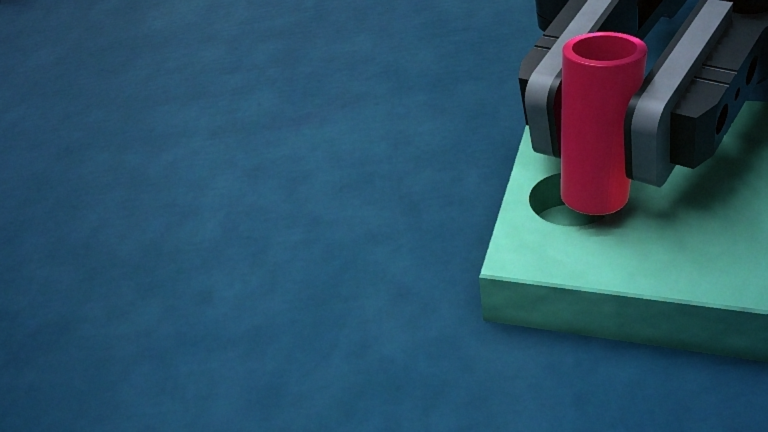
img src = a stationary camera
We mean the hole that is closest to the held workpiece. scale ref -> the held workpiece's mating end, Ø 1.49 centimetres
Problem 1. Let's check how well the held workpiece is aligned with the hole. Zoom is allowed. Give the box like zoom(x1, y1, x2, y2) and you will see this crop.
zoom(320, 0, 660, 340)
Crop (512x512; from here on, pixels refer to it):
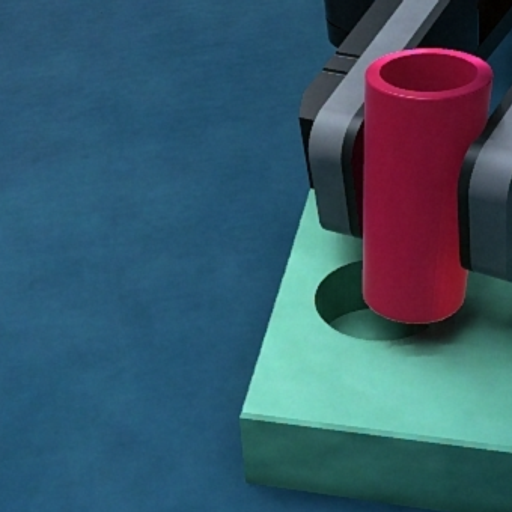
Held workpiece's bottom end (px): (412, 298)
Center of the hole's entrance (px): (378, 298)
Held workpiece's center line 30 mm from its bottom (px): (425, 111)
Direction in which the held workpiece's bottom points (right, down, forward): [0.10, 0.81, 0.57]
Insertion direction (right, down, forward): [0.14, 0.74, 0.65]
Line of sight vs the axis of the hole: 49°
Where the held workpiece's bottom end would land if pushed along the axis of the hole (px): (411, 320)
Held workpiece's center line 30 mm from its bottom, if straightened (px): (420, 123)
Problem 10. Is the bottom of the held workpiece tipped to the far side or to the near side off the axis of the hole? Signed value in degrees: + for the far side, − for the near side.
-6
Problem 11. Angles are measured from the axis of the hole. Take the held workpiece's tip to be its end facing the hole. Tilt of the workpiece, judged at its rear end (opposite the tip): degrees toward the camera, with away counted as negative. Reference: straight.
-6°
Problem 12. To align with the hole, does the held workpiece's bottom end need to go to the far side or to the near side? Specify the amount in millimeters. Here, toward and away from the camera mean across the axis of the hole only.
Far side, 5 mm
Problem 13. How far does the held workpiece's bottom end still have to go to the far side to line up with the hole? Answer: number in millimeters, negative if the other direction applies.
5
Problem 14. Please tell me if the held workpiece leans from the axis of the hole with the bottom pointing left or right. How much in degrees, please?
Left, 1°
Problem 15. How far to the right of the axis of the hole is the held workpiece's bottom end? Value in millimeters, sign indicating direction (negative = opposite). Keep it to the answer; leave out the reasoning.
5
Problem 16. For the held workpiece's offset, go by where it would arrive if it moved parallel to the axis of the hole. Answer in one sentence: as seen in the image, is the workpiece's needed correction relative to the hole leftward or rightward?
Its needed correction is leftward.
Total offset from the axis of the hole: 7 mm
